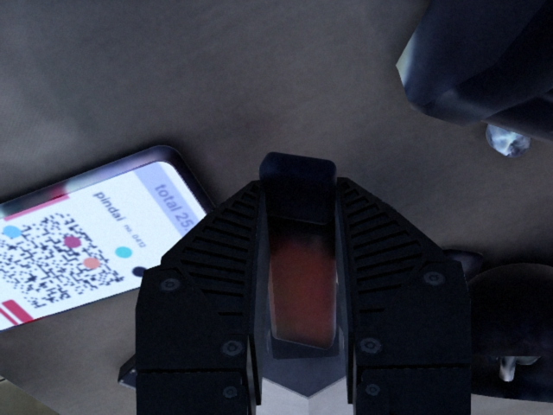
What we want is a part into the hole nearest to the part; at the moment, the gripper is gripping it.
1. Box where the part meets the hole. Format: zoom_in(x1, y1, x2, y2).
zoom_in(180, 175, 420, 415)
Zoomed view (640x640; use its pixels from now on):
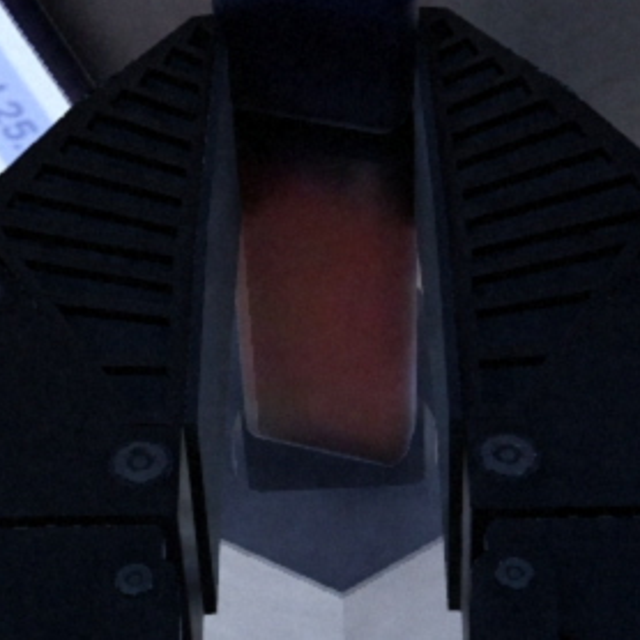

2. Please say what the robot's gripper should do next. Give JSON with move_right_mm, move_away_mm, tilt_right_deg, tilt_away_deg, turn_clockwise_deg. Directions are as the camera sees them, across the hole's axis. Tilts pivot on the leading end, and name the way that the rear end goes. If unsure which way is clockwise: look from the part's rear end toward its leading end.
{"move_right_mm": 0.4, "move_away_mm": -0.2, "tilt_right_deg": -1, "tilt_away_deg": -1, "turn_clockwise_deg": -18}

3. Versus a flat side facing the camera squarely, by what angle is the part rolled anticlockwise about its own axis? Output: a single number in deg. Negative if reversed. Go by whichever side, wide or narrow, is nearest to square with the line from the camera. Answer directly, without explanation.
-17.5

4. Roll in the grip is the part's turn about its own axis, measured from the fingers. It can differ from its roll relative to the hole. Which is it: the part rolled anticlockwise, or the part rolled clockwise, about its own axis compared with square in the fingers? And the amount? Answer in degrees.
16.6 degrees clockwise
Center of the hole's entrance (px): (333, 441)
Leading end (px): (330, 432)
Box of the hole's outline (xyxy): [231, 393, 437, 492]
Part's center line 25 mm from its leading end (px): (325, 313)
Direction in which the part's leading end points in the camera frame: [0.05, 0.75, 0.66]
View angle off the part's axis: 37.5 degrees
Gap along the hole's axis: 1.9 mm
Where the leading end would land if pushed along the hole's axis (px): (330, 440)
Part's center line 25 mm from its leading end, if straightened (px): (322, 314)
